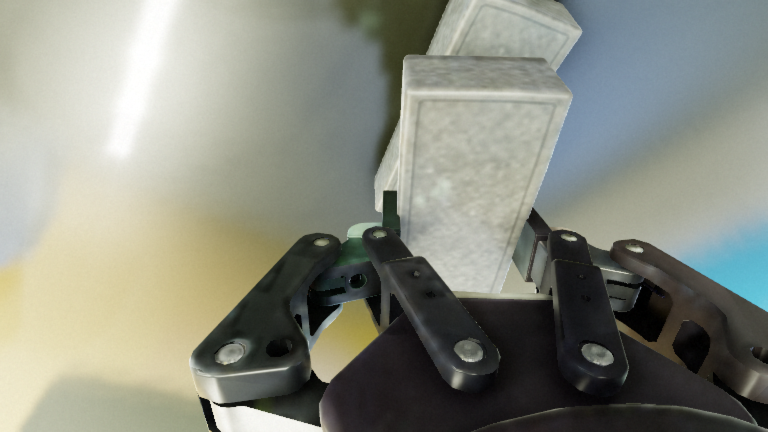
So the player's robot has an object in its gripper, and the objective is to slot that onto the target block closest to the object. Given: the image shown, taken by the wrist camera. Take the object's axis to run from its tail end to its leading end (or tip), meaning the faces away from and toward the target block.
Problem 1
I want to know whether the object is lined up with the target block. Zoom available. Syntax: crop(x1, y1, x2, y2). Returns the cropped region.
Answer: crop(270, 0, 650, 380)
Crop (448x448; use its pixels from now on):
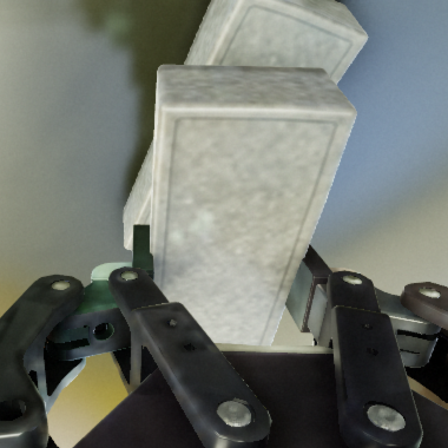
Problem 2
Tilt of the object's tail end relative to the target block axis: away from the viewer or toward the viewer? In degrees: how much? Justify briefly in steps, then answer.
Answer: Leading end at (211,229)
20 mm back along its center line: (218,265)
If it were straight, that would be at (219,269)
The difference has a component of 3.9 px toward the viewer
At about 1.75 px/mm, that's 3.9 / 1.75 = 2.2 mm
Its tail end leans asin(2.2 / 20) = 6° that way, so its leading end points away from the viewer
=> Toward, 6 deg
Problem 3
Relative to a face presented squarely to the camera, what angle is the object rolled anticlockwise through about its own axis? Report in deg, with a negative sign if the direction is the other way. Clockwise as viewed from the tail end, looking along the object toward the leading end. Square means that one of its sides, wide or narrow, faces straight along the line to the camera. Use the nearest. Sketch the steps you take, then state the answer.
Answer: Across its leading end, its midline runs from (148,227) to (275,231)
Square to the camera, that would run from (150,240) to (276,218)
So it's rolled about 15° clockwise
=> -15
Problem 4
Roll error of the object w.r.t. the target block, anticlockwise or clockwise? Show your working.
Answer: Across its leading end, its midline runs from (148,227) to (275,231)
Matched to the target block, that would run from (152,213) to (268,244)
So it's rolled about 17° anticlockwise
=> Anticlockwise
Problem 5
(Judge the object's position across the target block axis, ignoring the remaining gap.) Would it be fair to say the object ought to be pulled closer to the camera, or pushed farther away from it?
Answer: pulled
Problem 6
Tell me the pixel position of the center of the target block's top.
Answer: (222,165)
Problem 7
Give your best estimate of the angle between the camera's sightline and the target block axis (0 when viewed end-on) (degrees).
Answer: 39 deg
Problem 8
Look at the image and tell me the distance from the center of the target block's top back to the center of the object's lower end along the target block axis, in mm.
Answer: 29.7 mm
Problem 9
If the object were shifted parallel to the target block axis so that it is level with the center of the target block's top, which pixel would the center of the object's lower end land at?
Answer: (203,179)
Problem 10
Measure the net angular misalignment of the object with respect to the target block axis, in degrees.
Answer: 6 deg
